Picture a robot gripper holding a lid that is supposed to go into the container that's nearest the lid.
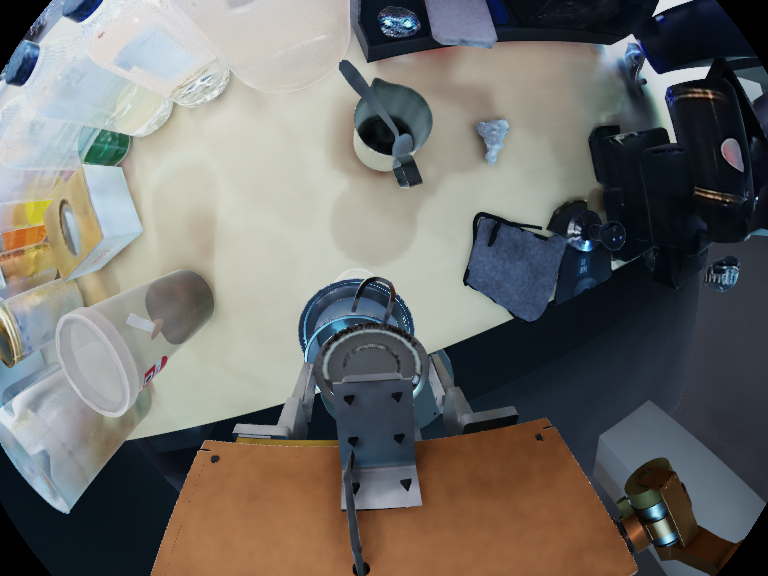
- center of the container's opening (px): x=356, y=363
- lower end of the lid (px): x=371, y=367
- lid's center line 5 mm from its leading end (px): x=371, y=371
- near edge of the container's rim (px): x=353, y=318
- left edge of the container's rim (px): x=307, y=364
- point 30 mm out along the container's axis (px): x=355, y=388
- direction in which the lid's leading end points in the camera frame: [-0.07, -0.36, 0.93]
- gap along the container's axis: 5.8 mm
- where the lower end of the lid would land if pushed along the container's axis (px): x=371, y=363
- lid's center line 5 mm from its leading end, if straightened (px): x=371, y=371
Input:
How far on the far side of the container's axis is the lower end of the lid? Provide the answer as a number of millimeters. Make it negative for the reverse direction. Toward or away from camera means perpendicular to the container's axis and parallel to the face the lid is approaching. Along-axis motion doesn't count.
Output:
0.1
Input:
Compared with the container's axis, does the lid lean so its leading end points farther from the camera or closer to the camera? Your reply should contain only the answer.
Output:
closer
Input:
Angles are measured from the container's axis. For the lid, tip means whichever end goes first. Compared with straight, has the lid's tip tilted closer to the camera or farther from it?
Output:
Closer to the camera.
